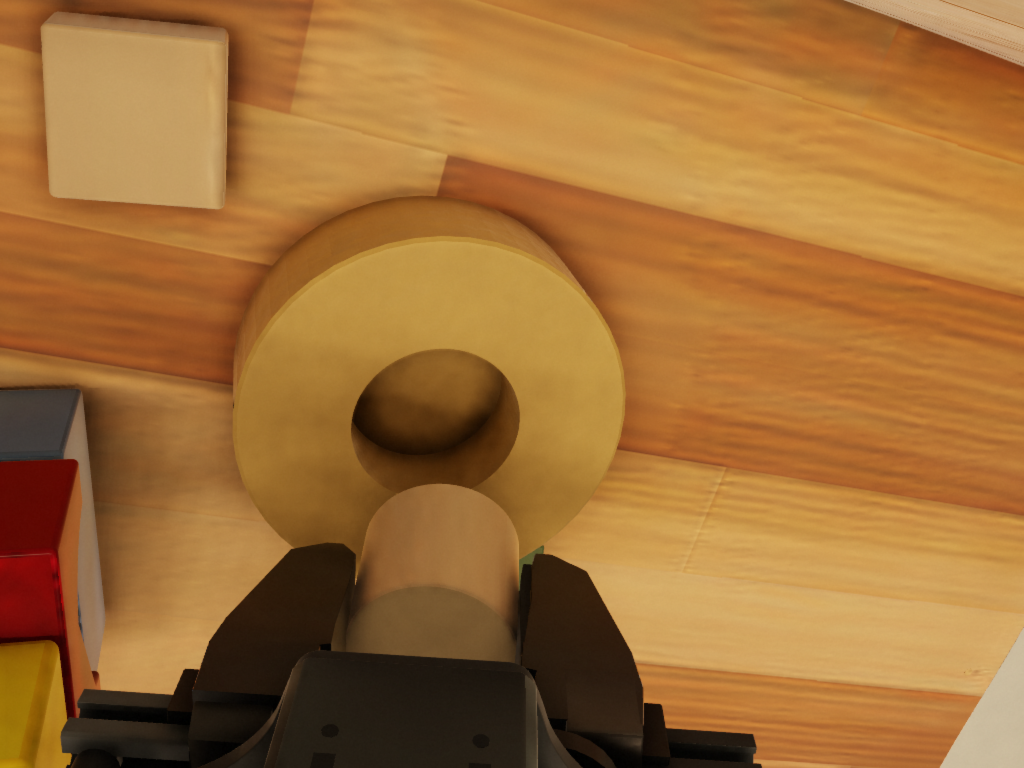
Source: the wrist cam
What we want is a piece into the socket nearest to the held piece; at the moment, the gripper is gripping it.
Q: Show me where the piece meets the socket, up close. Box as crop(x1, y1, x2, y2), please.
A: crop(170, 180, 660, 670)
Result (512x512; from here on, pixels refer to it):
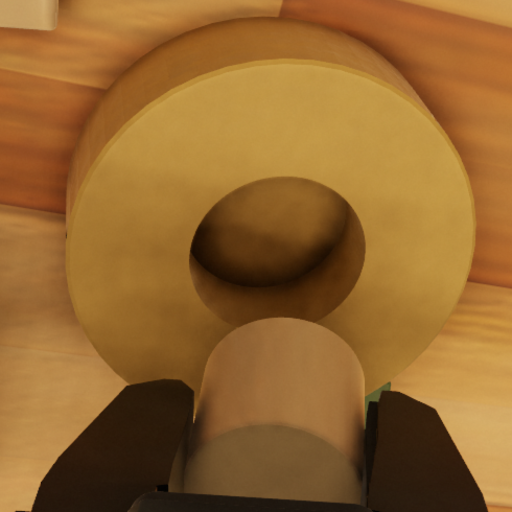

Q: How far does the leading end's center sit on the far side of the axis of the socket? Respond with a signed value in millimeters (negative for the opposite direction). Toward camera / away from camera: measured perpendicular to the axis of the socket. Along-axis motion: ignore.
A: 16

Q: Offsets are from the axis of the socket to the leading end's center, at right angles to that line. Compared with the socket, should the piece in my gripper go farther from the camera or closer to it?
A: It should go closer to the camera.

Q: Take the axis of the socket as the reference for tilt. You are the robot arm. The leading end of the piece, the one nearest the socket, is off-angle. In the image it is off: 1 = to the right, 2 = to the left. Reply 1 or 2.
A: 1

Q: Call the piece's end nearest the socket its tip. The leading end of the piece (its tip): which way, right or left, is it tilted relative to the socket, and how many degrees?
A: Right, 13°

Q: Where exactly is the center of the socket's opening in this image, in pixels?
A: [278, 257]

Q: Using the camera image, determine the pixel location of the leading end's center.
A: [284, 382]

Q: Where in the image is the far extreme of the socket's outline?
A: [299, 328]

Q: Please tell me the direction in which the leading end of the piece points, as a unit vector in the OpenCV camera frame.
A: [0.01, -0.49, 0.87]

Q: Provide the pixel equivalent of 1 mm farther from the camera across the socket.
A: 4.6

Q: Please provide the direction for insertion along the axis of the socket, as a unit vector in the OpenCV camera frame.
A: [-0.22, -0.44, 0.87]

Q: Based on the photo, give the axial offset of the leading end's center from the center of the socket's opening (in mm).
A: 16 mm

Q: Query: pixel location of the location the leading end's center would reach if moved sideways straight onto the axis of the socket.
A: [293, 301]
